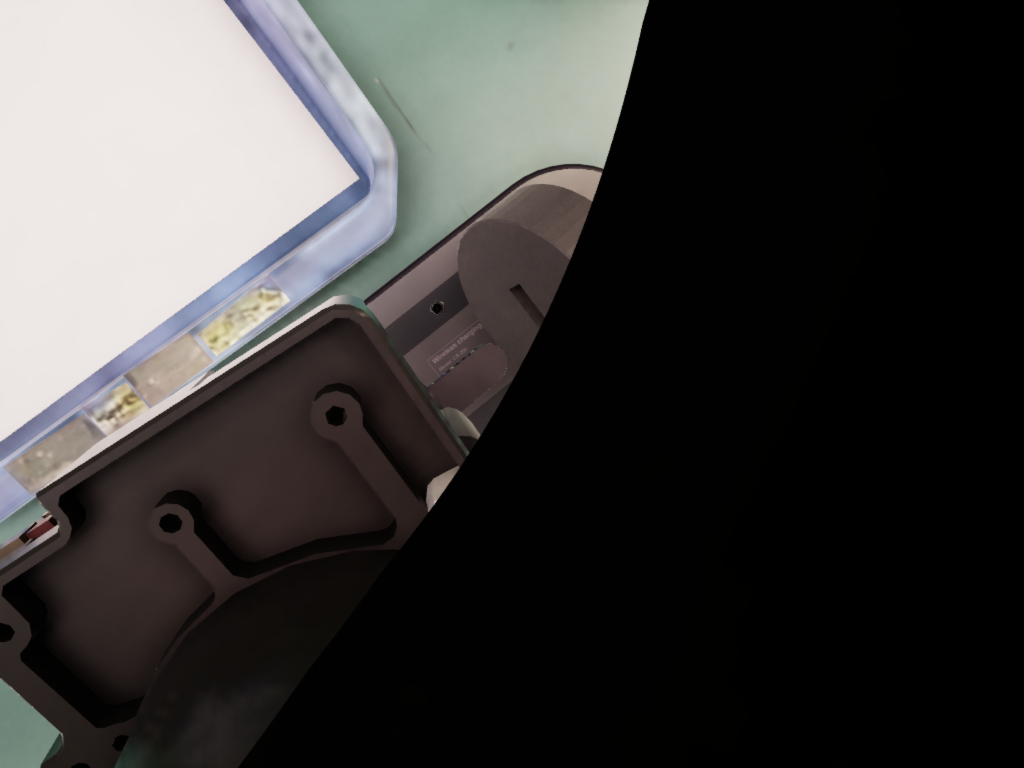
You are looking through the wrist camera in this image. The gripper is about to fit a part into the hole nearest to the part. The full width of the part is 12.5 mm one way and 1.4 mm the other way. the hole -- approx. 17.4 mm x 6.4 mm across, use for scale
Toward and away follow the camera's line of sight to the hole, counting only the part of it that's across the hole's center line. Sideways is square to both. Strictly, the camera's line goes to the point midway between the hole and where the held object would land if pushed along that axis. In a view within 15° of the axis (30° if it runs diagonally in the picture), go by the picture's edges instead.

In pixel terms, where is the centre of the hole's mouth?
(530, 308)

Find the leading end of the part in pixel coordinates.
(503, 351)

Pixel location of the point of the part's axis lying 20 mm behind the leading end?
(455, 391)

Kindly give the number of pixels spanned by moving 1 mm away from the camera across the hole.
1.8

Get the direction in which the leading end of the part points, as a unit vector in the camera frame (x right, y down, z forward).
[0.70, -0.60, 0.39]

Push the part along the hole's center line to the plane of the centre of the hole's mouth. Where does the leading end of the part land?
(535, 321)

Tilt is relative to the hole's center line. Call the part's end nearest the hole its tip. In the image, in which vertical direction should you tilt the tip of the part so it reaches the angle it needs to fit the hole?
Up

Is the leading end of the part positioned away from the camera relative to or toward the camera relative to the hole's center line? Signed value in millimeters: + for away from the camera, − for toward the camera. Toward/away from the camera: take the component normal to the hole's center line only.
3.1

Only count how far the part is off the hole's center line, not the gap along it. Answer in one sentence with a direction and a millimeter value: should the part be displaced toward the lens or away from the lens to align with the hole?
It should be displaced 3.1 mm toward the lens.

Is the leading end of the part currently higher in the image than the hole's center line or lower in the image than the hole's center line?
Lower

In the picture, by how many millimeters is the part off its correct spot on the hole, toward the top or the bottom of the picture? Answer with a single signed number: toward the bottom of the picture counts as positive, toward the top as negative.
+3.9 mm

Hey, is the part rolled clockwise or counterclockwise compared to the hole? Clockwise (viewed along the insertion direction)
Clockwise

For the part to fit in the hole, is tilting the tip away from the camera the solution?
Yes

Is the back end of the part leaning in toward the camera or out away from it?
away
